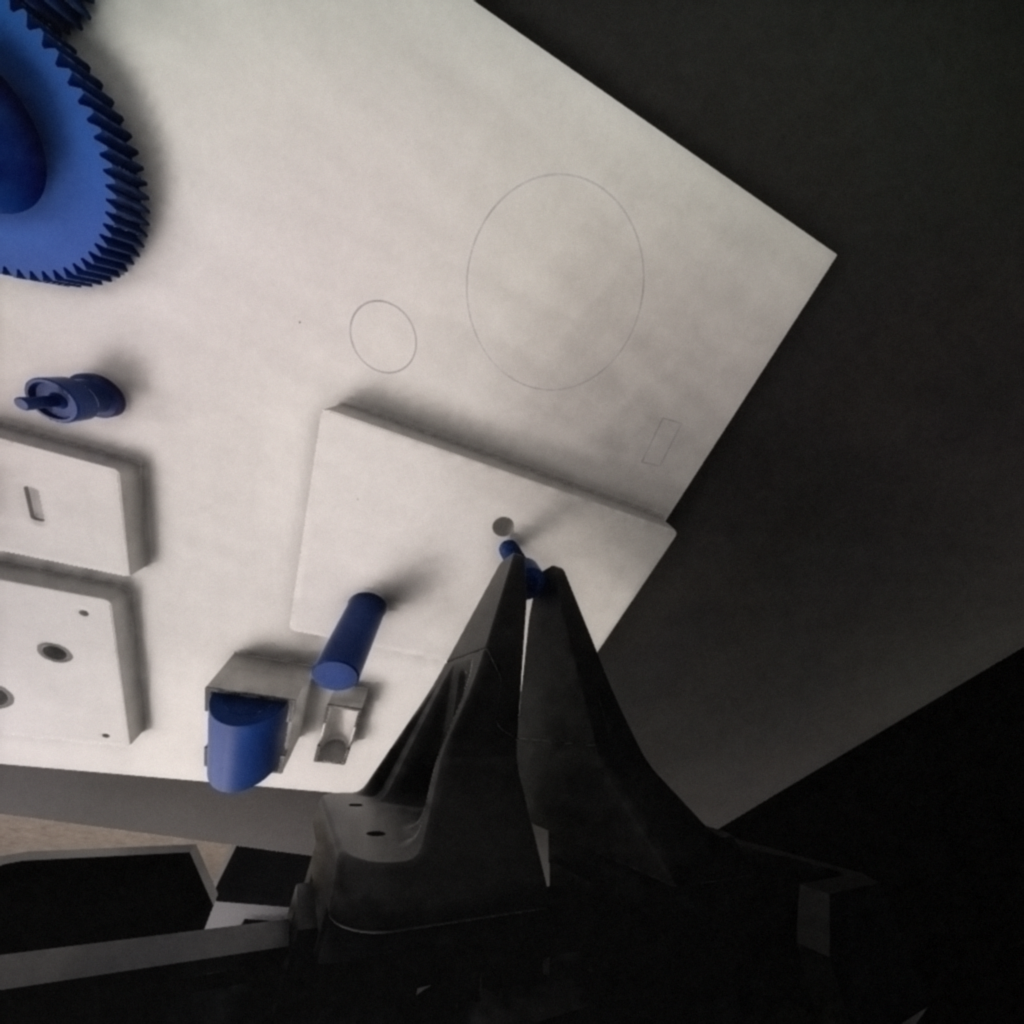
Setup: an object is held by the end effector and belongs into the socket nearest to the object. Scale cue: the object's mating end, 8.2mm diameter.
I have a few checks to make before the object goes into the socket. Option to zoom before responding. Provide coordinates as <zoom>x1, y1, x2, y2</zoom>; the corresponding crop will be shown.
<zoom>470, 500, 570, 600</zoom>
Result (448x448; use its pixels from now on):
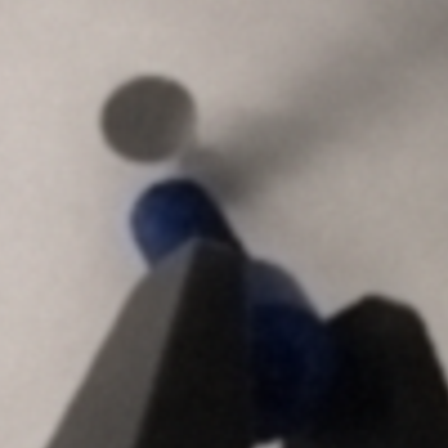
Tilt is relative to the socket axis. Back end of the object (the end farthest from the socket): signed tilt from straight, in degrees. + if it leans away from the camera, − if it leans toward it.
-4°
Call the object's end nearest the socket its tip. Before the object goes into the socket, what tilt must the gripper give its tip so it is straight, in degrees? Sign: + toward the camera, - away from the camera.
+4°
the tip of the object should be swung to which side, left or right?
right
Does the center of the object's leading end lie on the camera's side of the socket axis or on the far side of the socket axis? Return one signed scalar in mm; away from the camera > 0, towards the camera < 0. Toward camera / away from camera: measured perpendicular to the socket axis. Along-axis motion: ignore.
8.8
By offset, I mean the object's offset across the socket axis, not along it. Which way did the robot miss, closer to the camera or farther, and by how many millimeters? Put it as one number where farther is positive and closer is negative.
+8.8 mm
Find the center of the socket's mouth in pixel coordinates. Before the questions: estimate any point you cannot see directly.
[150, 120]
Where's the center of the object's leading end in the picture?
[170, 214]
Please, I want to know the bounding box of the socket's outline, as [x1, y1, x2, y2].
[102, 77, 198, 162]
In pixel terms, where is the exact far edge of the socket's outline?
[156, 162]
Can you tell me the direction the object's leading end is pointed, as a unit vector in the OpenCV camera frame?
[-0.26, -0.33, 0.91]
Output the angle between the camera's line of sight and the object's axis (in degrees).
30 degrees
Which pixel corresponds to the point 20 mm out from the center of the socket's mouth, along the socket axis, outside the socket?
[166, 238]
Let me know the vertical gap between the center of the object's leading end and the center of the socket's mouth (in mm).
2.6 mm
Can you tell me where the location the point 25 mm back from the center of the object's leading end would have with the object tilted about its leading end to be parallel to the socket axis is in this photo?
[195, 383]
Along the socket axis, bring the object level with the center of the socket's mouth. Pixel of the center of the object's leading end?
[168, 199]
